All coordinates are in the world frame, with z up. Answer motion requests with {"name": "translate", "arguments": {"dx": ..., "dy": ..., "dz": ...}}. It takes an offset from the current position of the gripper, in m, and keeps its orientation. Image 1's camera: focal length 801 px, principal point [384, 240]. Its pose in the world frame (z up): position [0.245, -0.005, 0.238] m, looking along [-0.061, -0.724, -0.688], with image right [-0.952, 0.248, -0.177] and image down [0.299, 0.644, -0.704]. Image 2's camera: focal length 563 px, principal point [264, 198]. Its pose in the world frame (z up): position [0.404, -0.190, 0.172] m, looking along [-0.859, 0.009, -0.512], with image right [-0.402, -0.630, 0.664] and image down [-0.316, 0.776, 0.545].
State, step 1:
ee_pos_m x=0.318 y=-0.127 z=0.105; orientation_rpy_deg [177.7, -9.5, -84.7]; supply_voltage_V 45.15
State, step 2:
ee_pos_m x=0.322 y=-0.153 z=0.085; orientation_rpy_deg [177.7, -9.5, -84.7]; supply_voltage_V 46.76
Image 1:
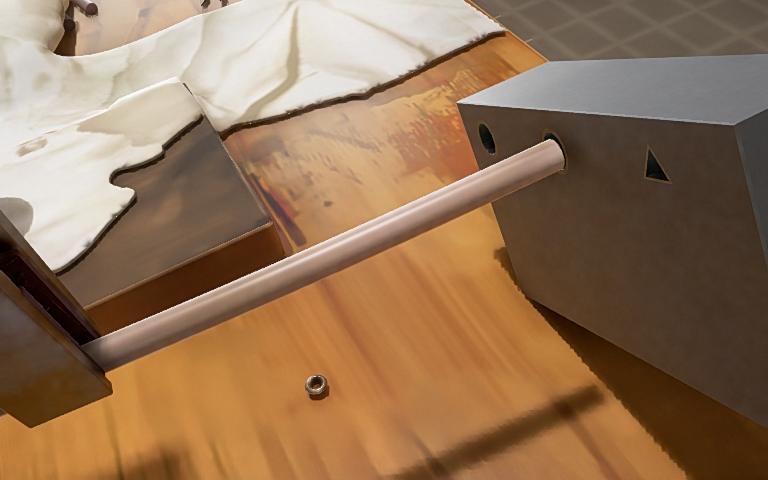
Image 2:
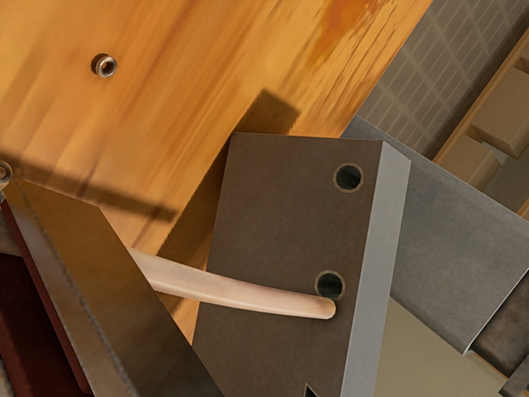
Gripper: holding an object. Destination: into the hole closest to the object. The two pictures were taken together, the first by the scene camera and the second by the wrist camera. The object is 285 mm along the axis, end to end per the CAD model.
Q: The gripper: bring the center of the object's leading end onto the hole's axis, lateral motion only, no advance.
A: {"name": "translate", "arguments": {"dx": 0.001, "dy": -0.007, "dz": -0.006}}
